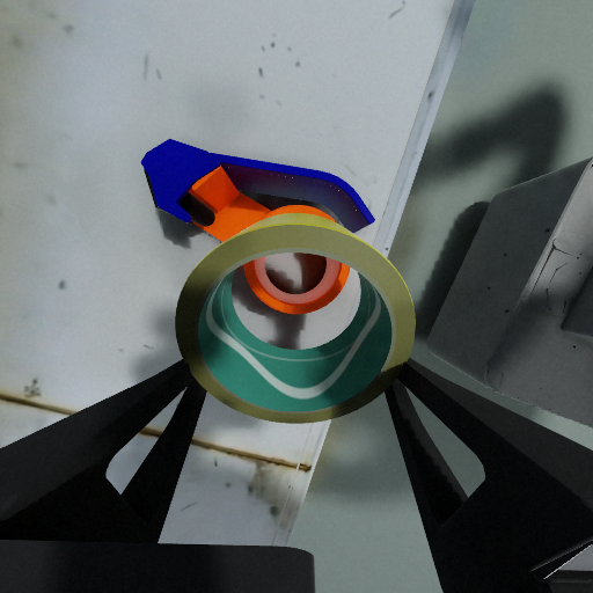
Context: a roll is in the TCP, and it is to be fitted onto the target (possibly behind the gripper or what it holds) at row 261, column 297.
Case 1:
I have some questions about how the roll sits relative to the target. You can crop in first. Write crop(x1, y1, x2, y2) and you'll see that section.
crop(150, 130, 480, 460)
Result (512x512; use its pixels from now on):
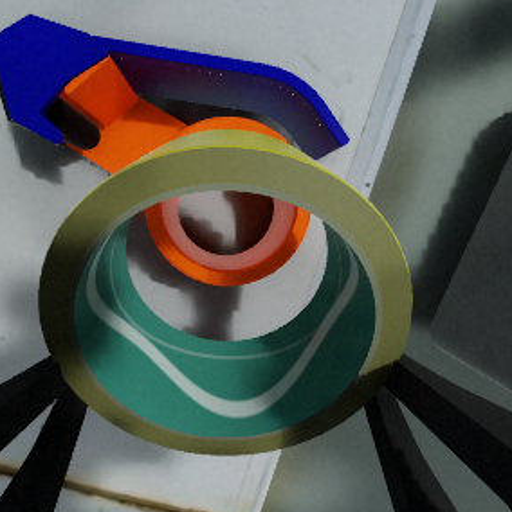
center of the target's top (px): [228, 203]
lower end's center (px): [226, 261]
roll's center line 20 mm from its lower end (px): [225, 287]
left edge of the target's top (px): [143, 203]
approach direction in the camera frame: [-0.03, -0.12, 0.99]
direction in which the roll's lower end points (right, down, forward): [0.01, -0.42, 0.91]
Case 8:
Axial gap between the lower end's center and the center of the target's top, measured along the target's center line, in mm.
Hard to tell from nearly end-on: probably 11 to 27 mm. A look from the side would help.
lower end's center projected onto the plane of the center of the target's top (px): [225, 254]
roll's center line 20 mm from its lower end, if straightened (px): [227, 269]
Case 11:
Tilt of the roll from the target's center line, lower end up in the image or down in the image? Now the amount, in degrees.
18° up
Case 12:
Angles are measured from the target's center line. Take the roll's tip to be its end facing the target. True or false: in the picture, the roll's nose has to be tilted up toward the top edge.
False
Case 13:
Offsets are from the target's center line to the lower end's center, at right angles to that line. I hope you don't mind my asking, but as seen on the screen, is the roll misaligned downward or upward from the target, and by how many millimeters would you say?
Downward, 23 mm
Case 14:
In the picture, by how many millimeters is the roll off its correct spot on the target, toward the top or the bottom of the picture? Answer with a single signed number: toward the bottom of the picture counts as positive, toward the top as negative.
+23 mm
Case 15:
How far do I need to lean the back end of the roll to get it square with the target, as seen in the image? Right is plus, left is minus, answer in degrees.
2°
